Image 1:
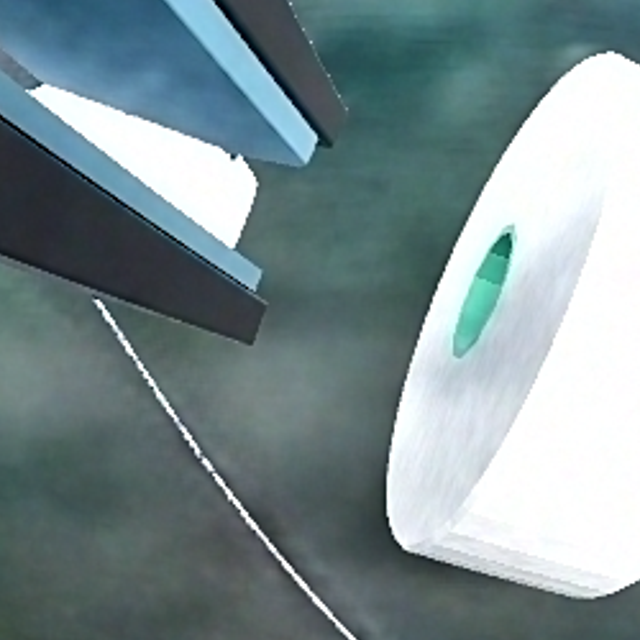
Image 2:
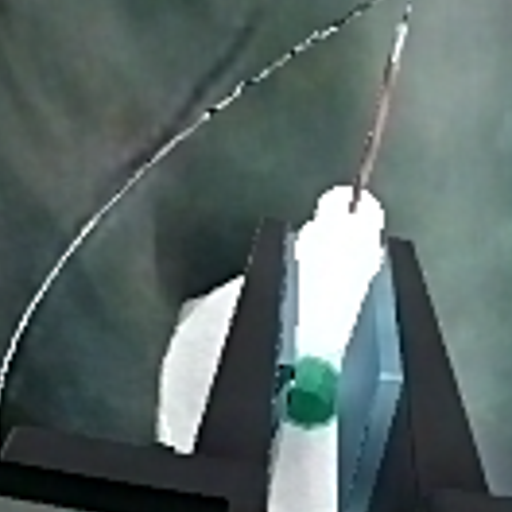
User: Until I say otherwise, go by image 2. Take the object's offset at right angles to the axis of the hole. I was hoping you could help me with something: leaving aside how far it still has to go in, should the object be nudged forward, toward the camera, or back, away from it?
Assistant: back

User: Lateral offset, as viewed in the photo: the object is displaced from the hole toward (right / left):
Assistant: Left

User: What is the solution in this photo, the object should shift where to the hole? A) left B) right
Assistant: B

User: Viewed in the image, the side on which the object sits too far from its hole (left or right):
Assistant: Left
